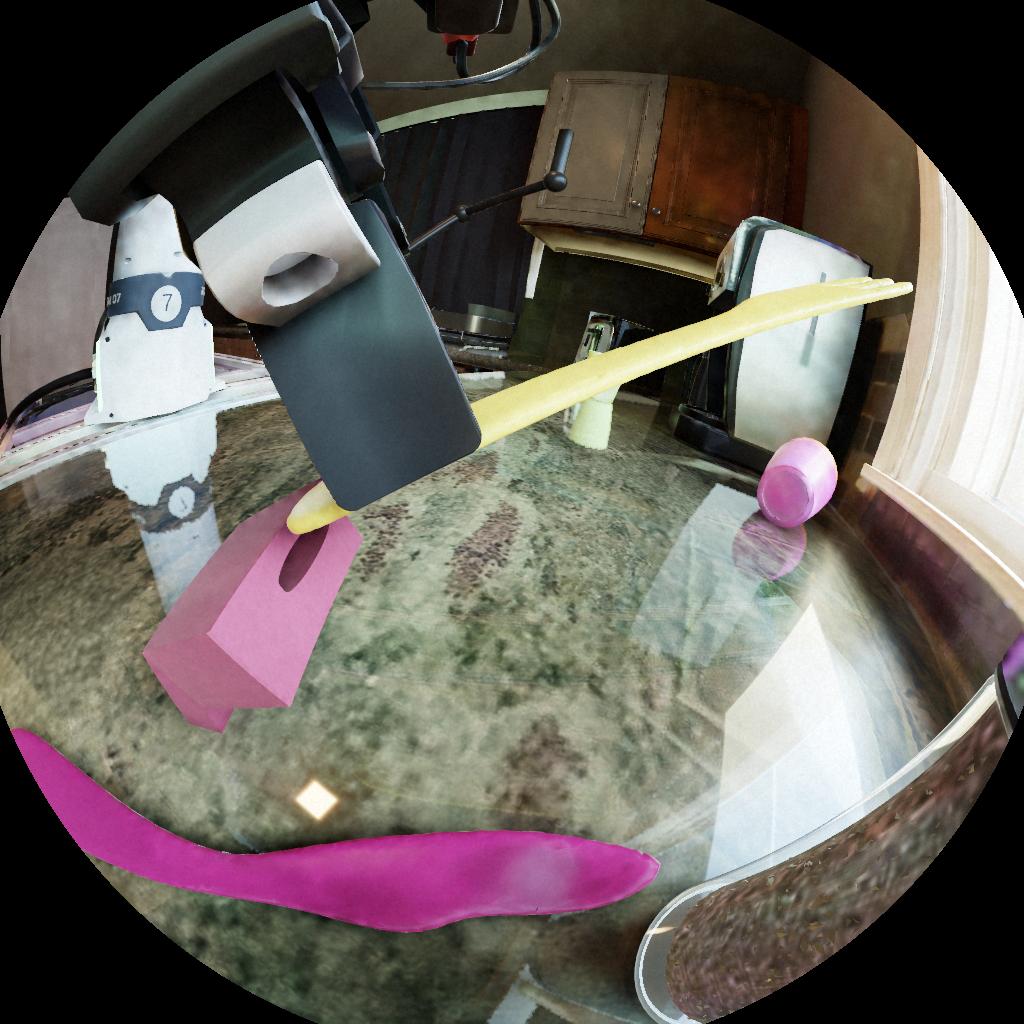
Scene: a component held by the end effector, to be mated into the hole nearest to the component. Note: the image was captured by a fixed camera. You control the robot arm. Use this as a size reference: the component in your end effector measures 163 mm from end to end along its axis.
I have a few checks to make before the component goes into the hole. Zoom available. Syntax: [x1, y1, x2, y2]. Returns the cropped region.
[210, 210, 820, 820]
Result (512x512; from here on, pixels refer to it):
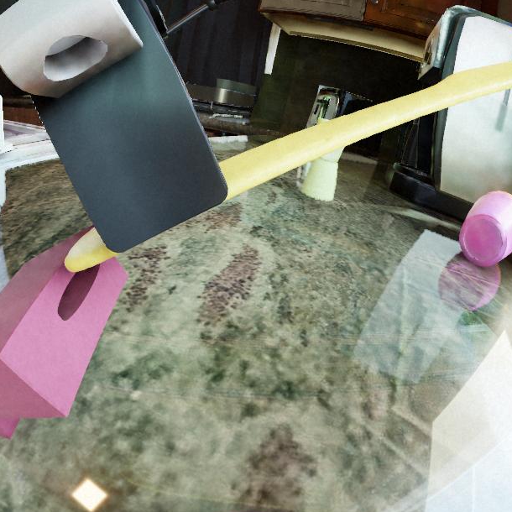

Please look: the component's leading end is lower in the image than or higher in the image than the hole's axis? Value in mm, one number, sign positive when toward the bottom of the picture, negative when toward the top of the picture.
-7.1

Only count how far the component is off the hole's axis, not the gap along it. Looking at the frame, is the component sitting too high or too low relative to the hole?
Too high

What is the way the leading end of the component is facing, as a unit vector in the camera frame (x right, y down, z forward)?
[-0.91, 0.40, 0.08]

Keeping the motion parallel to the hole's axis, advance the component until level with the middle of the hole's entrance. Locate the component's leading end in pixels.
(63, 260)

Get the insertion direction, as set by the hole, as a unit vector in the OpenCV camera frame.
[-0.93, 0.33, 0.19]

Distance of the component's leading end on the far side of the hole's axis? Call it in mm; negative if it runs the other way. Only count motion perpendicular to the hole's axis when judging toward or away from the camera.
-2.5

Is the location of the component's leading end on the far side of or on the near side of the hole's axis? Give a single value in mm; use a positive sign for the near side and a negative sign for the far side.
+2.5

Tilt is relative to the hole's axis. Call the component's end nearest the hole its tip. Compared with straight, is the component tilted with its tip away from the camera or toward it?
It's tilted with its tip toward the camera.

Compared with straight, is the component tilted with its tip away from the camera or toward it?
It's tilted with its tip toward the camera.

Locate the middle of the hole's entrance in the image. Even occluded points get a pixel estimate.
(80, 285)

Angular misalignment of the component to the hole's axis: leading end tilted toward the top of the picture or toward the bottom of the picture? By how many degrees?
down, 3 deg

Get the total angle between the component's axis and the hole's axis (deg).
7 deg
